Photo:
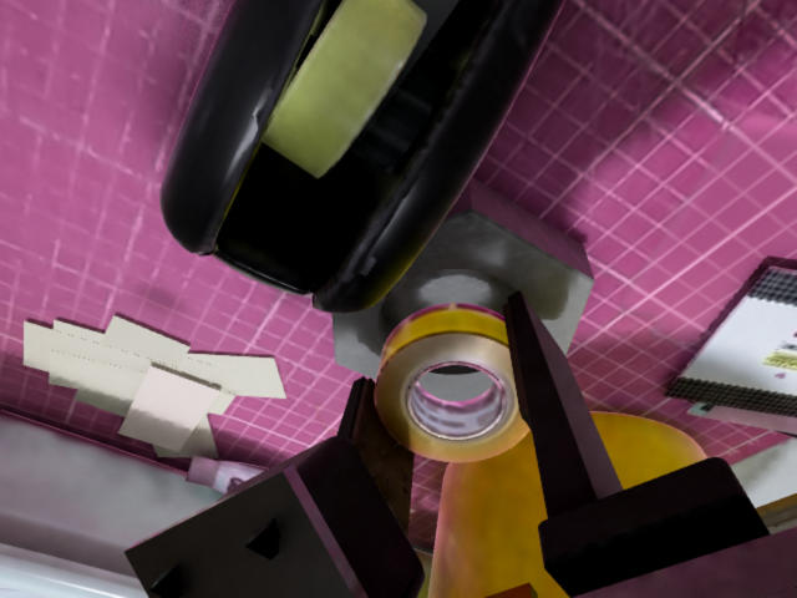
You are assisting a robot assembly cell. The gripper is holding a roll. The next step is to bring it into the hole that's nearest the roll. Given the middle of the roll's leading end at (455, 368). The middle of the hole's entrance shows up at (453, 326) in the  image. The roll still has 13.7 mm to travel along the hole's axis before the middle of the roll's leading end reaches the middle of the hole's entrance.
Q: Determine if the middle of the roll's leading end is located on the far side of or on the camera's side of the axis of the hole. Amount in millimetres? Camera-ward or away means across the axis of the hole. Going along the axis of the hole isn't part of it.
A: 3.6 mm to the far side
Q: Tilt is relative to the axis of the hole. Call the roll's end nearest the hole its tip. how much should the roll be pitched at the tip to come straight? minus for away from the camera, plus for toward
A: +15.3°
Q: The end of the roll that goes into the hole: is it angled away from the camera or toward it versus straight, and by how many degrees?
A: Away from the camera, 15.3°
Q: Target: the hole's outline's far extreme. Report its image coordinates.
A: (454, 374)
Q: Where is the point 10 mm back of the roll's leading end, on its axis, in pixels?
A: (455, 389)
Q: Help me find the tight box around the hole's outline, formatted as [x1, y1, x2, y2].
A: [377, 268, 530, 374]
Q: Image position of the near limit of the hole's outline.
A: (451, 268)
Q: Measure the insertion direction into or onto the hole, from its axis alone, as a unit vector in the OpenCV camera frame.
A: [0.05, -0.69, 0.72]
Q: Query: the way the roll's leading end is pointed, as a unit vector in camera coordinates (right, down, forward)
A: [0.09, -0.47, 0.88]
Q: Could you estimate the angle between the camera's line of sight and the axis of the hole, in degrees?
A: 46.4
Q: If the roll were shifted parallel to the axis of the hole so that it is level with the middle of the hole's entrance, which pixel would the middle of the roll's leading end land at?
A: (454, 334)
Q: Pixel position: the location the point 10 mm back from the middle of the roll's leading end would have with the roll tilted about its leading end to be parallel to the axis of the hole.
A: (456, 395)
